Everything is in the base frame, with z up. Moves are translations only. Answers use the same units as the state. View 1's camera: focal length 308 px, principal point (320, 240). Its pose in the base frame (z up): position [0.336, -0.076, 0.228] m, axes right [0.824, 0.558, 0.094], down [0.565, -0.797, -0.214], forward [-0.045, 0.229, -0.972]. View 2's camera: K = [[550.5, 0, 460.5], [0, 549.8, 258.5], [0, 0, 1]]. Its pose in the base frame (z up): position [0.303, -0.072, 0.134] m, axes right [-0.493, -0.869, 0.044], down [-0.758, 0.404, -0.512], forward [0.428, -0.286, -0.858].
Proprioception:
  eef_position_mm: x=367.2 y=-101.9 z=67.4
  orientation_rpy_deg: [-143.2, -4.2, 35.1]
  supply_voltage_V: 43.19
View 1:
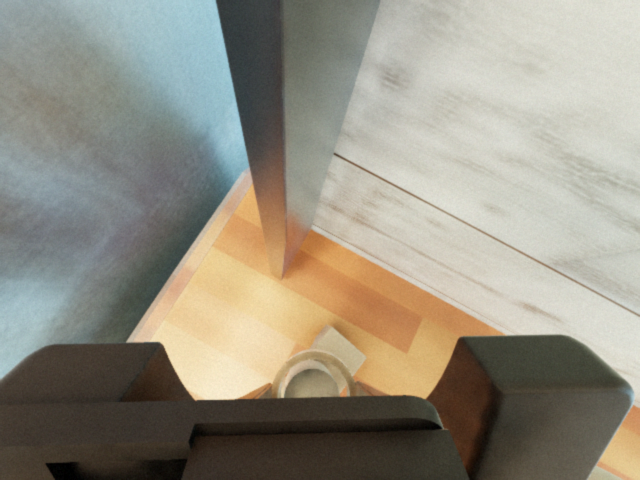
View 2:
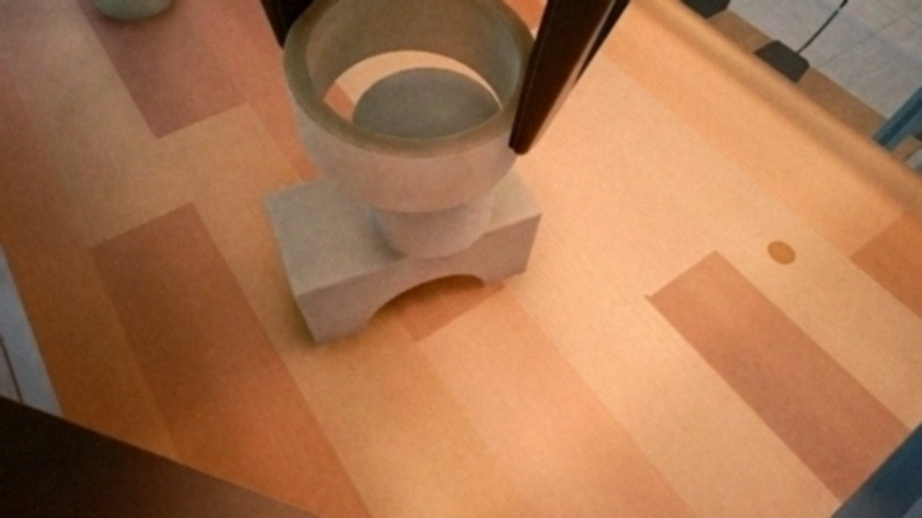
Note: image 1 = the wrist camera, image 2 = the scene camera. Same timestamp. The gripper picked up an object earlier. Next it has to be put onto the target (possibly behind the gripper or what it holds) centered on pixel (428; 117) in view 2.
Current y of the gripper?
-101.9
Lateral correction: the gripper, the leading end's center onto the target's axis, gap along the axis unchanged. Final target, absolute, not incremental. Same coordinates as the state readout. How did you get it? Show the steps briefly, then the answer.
Now at x=367.2 y=-101.9 z=67.4
Move by x=2.0 y=-4.0 z=0.0
x: 367.2 + 2.0 = 369.2
y: -101.9 - 4.0 = -105.9
z: 67.4 + 0.0 = 67.4
=> x=369.2 y=-105.9 z=67.4
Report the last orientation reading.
[-143.2, -4.2, 35.1]
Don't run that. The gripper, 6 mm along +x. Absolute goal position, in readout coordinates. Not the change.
x=373.2 y=-101.9 z=67.4
